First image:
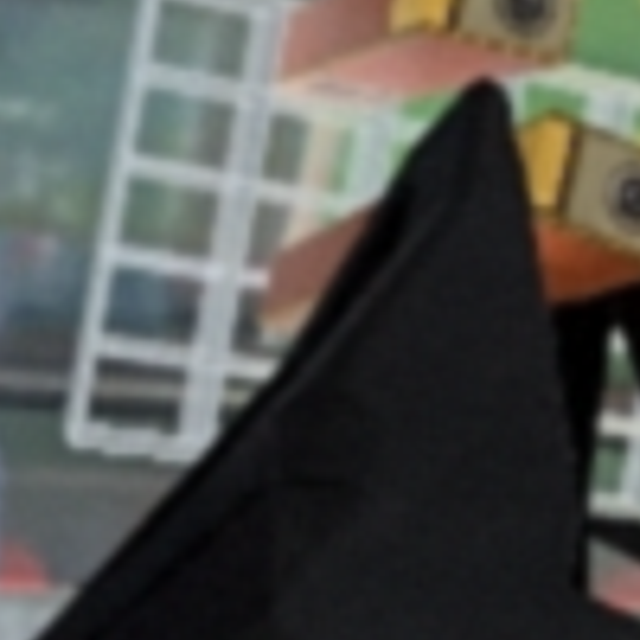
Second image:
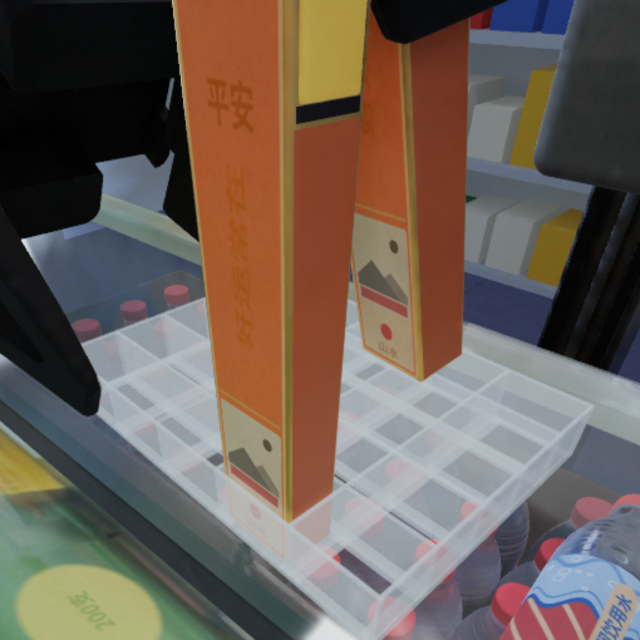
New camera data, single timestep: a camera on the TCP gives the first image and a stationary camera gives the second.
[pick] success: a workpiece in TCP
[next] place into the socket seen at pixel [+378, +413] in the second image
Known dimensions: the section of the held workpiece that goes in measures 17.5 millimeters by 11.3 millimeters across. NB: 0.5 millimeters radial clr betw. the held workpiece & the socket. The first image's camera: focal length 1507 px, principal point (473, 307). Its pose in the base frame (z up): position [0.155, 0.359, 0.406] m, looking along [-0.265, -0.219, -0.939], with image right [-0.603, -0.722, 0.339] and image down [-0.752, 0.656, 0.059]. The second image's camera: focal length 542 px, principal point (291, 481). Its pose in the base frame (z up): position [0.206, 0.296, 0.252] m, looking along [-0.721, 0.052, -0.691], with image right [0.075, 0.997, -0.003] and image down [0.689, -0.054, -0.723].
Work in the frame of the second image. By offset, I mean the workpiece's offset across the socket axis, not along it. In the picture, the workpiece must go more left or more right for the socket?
More left
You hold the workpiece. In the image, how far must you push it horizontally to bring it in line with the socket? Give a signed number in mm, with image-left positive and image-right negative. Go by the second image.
+4.5 mm
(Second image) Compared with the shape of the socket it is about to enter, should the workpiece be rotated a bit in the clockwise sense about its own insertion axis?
No
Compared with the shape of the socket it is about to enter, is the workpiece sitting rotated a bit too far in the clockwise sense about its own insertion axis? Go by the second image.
Yes
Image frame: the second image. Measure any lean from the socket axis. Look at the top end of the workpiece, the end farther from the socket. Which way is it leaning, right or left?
Left
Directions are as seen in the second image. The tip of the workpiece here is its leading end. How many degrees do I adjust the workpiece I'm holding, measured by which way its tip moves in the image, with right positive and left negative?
-11°
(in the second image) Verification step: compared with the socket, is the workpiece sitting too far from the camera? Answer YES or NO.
YES
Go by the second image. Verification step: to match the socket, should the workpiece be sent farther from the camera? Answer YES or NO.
NO
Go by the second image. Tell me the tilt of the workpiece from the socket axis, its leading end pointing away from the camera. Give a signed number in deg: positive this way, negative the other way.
8
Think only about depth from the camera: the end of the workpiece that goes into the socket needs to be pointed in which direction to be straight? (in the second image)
Toward the camera
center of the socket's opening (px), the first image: (310, 242)
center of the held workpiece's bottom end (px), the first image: (320, 306)
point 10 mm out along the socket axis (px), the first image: (326, 243)
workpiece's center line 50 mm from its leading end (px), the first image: (473, 246)
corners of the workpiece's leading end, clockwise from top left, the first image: (274, 250), (383, 289), (365, 362), (253, 324)
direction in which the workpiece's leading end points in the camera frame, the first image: [-0.44, 0.14, 0.89]
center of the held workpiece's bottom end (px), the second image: (410, 352)
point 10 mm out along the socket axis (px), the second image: (384, 371)
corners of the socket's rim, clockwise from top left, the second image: (324, 407), (365, 382), (434, 419), (394, 448)
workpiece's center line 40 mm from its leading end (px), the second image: (397, 130)
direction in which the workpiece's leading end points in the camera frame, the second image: [0.21, 0.64, 0.74]
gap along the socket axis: 10.1 mm
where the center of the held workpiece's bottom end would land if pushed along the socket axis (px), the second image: (403, 394)
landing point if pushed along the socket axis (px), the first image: (303, 302)
